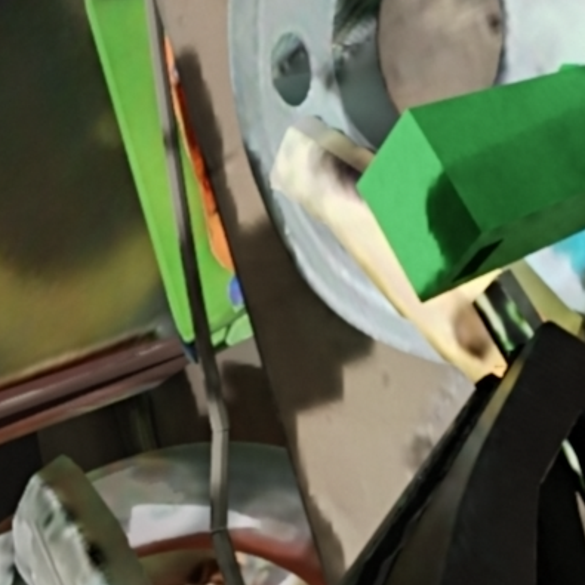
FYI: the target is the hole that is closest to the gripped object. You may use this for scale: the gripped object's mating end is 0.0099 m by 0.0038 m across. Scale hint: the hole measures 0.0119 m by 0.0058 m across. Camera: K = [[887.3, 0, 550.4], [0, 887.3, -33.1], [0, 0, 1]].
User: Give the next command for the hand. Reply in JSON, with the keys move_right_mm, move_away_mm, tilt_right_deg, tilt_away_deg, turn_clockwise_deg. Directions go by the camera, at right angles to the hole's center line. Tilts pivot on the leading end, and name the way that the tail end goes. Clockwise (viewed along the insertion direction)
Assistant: {"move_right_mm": 0.2, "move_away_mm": -0.6, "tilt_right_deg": 0, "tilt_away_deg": 0, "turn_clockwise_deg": 0}
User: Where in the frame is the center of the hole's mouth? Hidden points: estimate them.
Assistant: x=477, y=261
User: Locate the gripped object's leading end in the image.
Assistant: x=490, y=285
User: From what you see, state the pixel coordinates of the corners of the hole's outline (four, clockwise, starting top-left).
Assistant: x=479, y=248, x=505, y=237, x=474, y=273, x=449, y=284
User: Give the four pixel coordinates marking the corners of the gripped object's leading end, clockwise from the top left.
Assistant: x=494, y=274, x=511, y=267, x=486, y=295, x=469, y=303
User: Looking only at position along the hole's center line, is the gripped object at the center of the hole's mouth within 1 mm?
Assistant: No
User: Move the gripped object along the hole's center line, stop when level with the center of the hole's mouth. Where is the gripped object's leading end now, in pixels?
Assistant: x=476, y=262
